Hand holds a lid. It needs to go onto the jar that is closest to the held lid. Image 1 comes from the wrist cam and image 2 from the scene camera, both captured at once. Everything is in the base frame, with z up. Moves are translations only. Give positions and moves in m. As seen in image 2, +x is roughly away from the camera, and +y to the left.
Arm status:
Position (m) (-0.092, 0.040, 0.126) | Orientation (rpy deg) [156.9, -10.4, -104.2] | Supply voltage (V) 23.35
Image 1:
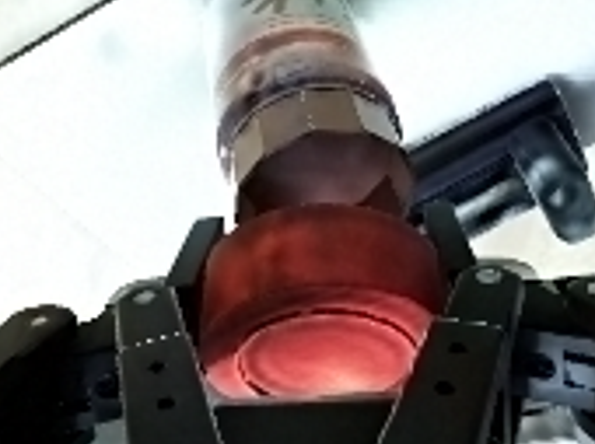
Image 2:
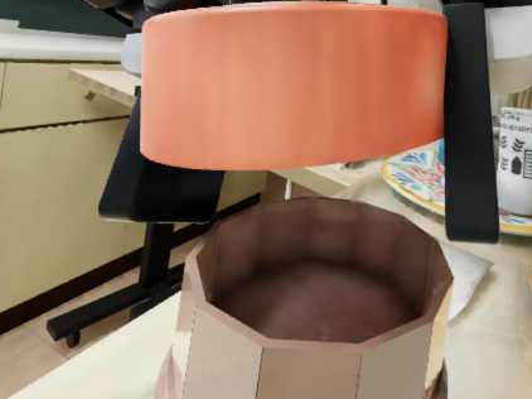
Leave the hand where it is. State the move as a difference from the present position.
(0.000, 0.000, 0.000)
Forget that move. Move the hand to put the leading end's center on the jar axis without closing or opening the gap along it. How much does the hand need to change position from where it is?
(0.000, -0.006, 0.000)
